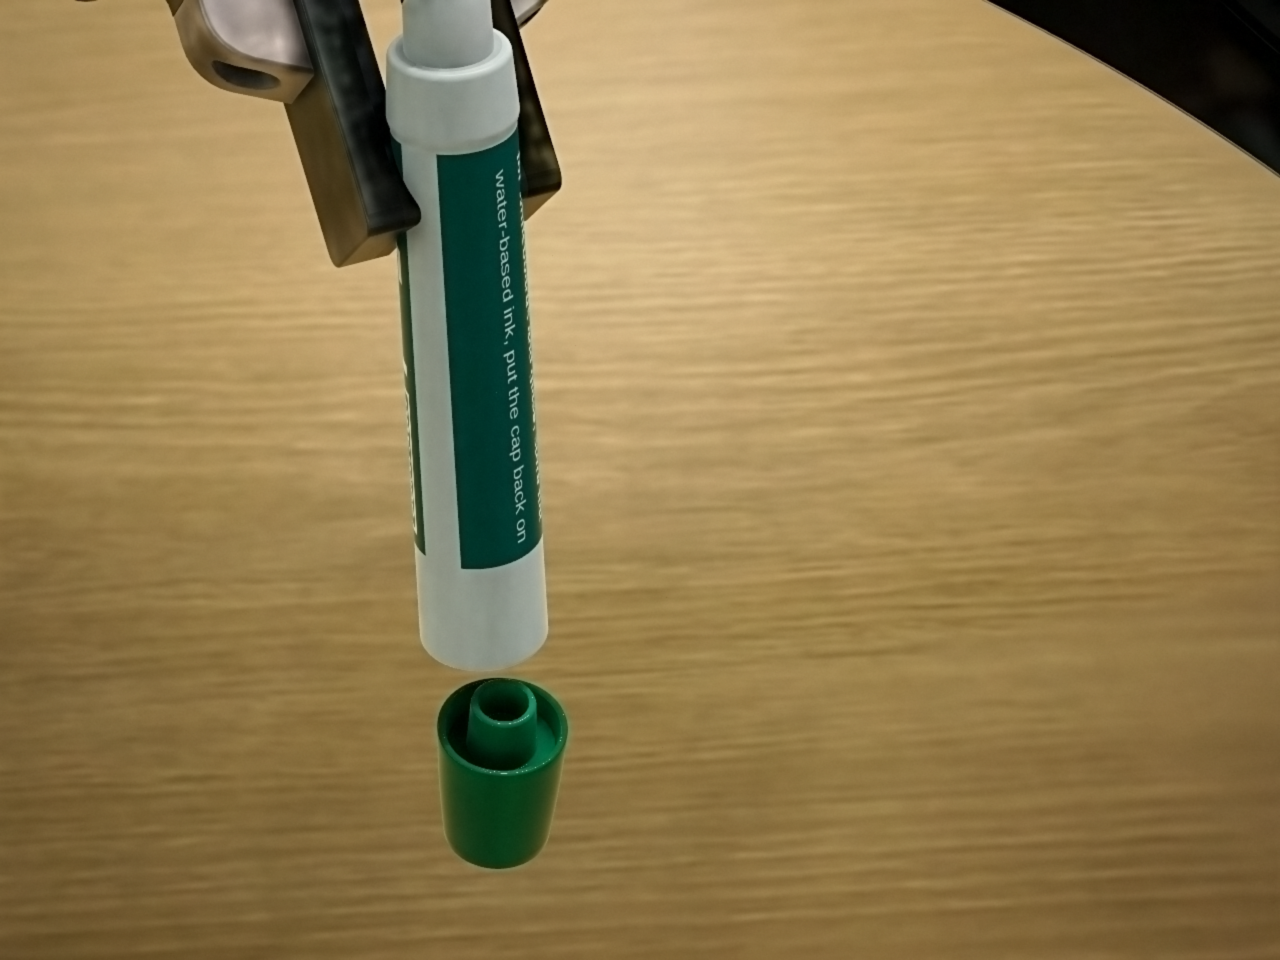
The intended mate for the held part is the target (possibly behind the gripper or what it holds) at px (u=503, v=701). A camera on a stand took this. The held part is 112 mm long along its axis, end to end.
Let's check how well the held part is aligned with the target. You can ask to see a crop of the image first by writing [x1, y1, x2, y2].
[280, 500, 590, 810]
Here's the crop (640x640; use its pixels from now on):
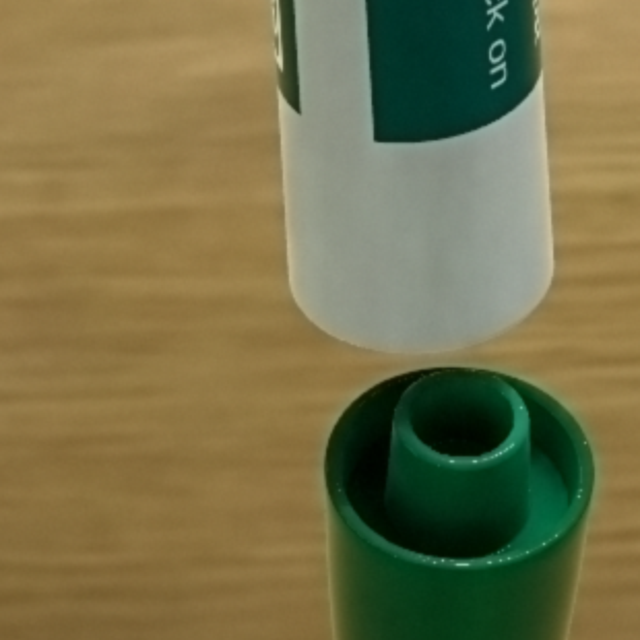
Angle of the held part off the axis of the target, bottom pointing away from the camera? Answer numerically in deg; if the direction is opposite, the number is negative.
-11
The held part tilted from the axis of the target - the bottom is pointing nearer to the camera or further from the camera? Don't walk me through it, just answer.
nearer
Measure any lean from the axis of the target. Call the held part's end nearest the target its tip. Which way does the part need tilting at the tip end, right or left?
Left
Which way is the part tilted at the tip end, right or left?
Right
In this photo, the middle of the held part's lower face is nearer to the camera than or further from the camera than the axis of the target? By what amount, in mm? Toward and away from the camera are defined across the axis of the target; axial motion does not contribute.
further, 9 mm
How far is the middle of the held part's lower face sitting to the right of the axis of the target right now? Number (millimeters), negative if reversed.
-3
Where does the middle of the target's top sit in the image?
[461, 416]
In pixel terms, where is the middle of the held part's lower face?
[421, 278]
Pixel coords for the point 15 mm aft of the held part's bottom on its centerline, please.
[411, 100]
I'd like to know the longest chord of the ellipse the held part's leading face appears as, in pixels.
265 px
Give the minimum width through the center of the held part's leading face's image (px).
157 px
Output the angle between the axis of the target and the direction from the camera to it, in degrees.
42°
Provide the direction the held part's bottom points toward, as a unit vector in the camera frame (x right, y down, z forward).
[0.02, 0.83, 0.56]
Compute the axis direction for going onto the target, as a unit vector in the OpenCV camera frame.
[-0.06, 0.71, 0.70]
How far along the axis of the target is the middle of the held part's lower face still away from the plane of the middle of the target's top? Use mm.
4 mm
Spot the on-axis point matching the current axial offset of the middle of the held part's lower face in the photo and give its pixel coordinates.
[463, 374]
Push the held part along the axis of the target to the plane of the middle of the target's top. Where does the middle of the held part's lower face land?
[420, 319]
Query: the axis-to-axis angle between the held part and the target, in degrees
12°
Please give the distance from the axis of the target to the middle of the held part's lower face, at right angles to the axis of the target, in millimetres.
9 mm
